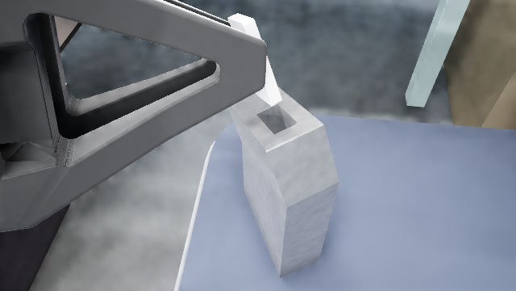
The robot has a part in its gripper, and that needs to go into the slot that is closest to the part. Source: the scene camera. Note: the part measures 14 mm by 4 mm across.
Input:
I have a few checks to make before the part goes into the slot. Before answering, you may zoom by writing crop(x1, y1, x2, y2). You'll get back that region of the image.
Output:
crop(160, 0, 360, 200)
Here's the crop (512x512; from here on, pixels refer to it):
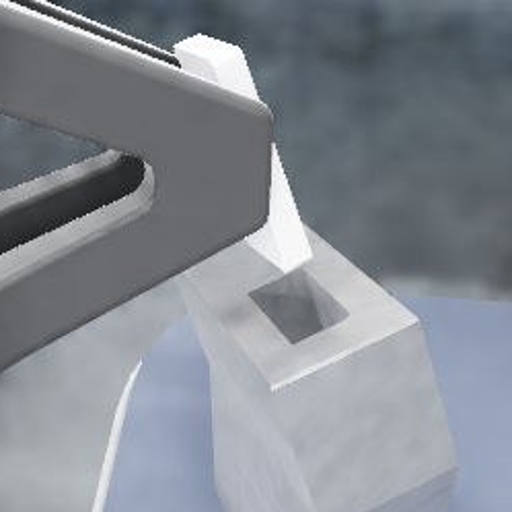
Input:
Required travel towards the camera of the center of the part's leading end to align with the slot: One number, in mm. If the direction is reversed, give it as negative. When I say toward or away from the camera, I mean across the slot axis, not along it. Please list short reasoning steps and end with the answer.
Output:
Leading end at (280, 251), slot at (297, 304)
Gap along the axis ≈ 9.1 mm
Pushed straight in, it lands at (299, 309)
Its miss has a component of 6.3 px nearer to the camera
Scale that way ≈ 3.46 px/mm
Offset = 6.3 / 3.46 = 1.8 mm
Answer: -1.8
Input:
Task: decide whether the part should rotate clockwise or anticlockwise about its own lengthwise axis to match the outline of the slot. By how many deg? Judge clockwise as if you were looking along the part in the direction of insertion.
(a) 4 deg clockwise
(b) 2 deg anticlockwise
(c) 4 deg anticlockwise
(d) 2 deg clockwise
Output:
a
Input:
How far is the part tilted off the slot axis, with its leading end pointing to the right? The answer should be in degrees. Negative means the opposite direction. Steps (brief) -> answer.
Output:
Leading end at (280, 251)
20 mm back along its center line: (228, 109)
If it were straight, that would be at (230, 107)
The difference has a component of 2.6 px to the left
At about 8.29 px/mm, that's 2.6 / 8.29 = 0.3 mm
Its back end leans asin(0.3 / 20) = 1° that way, so its leading end points to the right
Answer: 1
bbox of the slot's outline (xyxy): [246, 267, 353, 345]
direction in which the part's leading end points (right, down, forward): [0.33, 0.80, 0.51]
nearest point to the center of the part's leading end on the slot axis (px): (277, 246)
